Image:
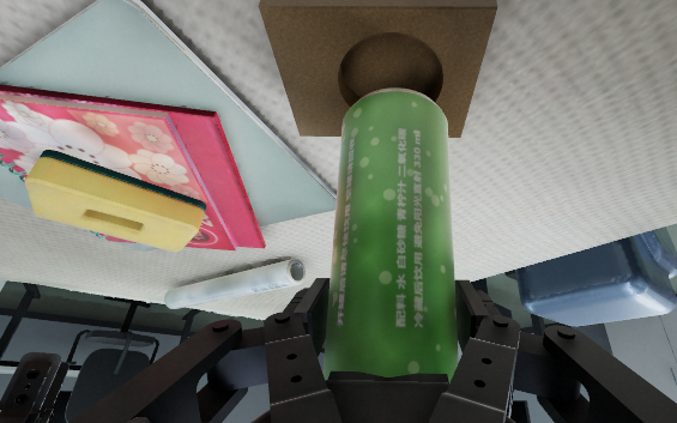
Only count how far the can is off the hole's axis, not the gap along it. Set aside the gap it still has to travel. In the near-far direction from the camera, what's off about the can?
It's too far from the camera.
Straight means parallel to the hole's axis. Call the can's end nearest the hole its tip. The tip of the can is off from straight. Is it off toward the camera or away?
toward
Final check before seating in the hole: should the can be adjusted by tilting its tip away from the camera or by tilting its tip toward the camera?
It should be adjusted by tilting its tip 9° away from the camera.
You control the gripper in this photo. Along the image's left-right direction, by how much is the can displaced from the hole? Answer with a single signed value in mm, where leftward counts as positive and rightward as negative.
-2.6 mm
